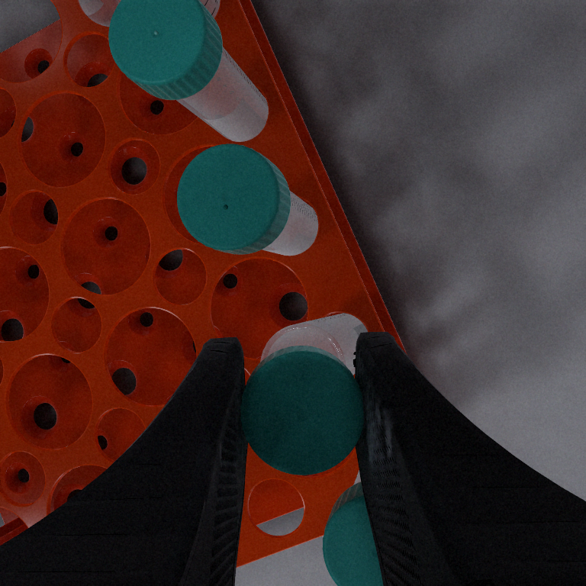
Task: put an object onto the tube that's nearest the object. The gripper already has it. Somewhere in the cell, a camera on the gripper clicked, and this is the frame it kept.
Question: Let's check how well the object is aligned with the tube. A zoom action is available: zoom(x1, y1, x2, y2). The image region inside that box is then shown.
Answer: zoom(170, 280, 430, 540)
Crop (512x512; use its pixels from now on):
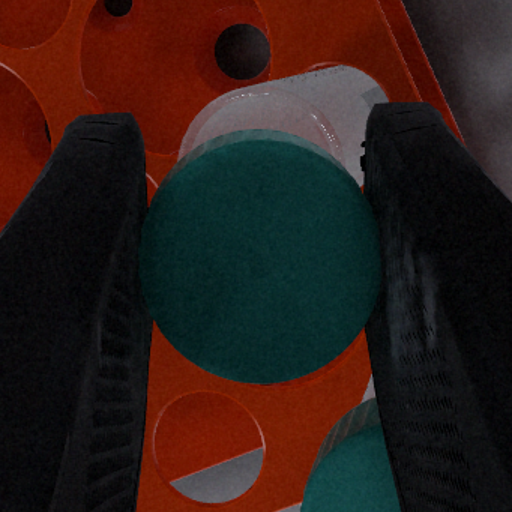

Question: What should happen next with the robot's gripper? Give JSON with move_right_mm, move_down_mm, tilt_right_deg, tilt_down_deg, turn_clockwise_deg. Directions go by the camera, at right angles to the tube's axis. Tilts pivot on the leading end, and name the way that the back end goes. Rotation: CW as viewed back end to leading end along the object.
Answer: {"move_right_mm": -0.8, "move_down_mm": -6.2, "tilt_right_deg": -12, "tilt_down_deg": 0, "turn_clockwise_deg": 0}

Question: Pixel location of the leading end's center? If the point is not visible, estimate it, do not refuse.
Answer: [258, 243]

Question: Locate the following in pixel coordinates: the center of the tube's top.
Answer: [260, 171]

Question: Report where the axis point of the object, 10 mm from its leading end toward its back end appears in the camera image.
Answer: [261, 261]

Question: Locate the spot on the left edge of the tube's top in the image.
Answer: [176, 169]

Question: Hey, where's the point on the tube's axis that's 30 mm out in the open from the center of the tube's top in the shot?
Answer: [185, 213]

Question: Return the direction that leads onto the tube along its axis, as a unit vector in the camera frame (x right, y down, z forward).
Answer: [0.20, 0.01, 0.98]

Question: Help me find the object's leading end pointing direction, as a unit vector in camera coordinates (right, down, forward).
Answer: [-0.01, 0.01, 1.00]

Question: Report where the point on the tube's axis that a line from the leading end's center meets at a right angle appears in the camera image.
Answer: [249, 177]

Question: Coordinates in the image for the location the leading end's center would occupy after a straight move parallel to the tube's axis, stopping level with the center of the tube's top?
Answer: [268, 235]
